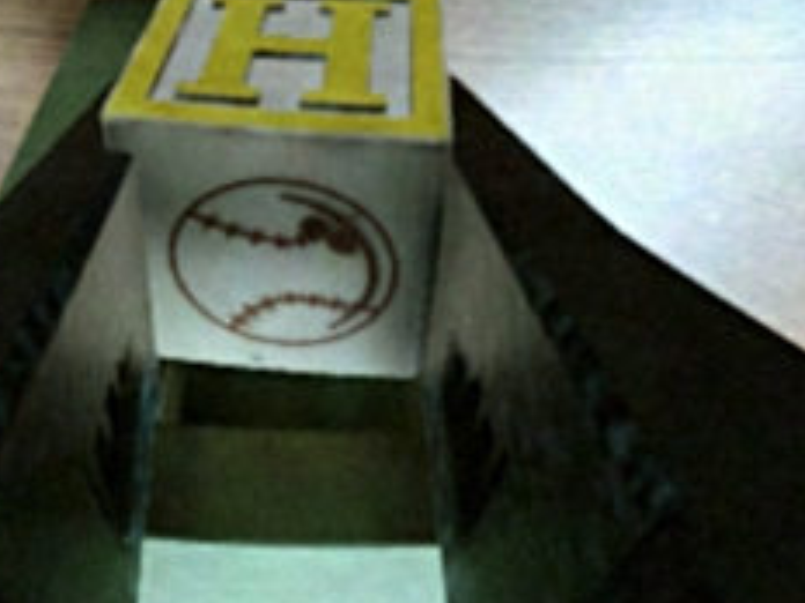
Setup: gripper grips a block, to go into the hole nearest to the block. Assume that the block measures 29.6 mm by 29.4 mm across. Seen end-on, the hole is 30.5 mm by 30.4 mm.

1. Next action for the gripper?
Turn the block 5 degrees anticlockwise, as seen from its rear end. Shift the block 7.7 mm further from the camera. Then push it straight in.

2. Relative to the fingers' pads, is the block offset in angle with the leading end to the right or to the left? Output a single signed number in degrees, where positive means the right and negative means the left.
0

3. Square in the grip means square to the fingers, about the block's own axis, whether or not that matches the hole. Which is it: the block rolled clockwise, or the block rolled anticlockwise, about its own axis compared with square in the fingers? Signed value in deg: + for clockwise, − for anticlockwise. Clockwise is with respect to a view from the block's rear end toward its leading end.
8

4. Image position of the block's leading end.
(290, 274)

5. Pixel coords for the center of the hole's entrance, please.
(287, 339)

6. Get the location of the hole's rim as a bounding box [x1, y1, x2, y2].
[154, 258, 412, 430]

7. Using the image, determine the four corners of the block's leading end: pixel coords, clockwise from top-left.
(187, 184), (424, 200), (423, 380), (128, 354)

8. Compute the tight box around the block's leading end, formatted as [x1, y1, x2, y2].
[128, 184, 424, 380]

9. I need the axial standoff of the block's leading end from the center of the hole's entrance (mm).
20.0

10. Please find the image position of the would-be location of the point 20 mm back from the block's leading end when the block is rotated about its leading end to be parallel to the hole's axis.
(292, 132)

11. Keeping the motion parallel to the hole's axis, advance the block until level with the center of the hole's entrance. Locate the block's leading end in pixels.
(289, 384)

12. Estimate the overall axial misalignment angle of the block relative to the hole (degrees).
1
